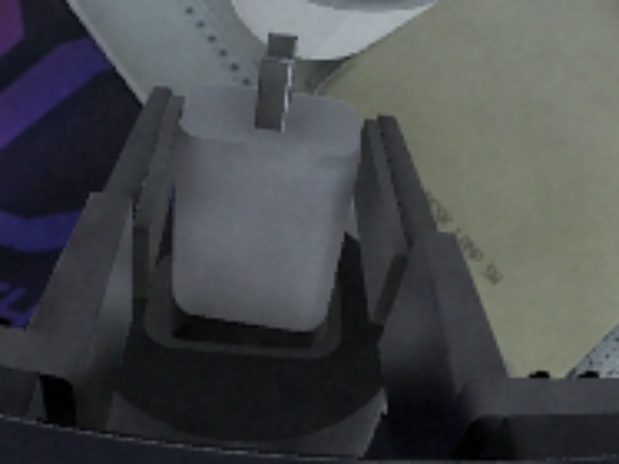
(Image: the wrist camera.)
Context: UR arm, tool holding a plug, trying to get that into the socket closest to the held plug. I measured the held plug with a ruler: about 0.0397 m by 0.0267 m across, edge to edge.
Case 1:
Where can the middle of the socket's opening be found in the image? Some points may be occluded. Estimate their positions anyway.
[244, 301]
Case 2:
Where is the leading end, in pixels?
[252, 291]
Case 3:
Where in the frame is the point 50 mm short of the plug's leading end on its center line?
[271, 129]
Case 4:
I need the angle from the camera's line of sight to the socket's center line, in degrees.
43 degrees
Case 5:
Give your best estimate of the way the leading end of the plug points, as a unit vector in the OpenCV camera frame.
[-0.08, 0.85, 0.52]
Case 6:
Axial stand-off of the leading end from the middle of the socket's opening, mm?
6.1 mm
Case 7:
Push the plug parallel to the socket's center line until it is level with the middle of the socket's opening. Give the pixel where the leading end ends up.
[251, 307]
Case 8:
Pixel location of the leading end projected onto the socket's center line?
[246, 285]
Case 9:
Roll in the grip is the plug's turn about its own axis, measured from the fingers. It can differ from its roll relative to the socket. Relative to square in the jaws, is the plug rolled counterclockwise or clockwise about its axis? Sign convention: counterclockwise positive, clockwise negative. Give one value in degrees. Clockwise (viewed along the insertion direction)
-6
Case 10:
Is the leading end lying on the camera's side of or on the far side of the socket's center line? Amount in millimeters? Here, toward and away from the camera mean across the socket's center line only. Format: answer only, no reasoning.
Camera's side, 1.9 mm
